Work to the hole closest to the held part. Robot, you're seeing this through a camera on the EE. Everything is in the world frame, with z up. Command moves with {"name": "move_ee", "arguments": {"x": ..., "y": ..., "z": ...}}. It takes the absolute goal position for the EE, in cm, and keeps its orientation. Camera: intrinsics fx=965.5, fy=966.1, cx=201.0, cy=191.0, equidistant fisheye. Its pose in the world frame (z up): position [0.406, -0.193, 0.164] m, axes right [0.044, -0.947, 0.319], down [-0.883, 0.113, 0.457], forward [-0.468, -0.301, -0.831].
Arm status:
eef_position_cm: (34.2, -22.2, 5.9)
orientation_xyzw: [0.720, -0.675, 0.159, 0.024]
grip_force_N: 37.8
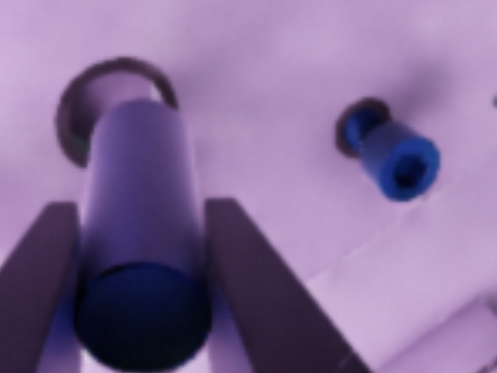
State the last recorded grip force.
37.8 N
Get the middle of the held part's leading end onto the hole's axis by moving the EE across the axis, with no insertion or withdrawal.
{"name": "move_ee", "arguments": {"x": 34.0, "y": -22.2, "z": 5.9}}
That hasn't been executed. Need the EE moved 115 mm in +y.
{"name": "move_ee", "arguments": {"x": 34.2, "y": -10.7, "z": 5.9}}
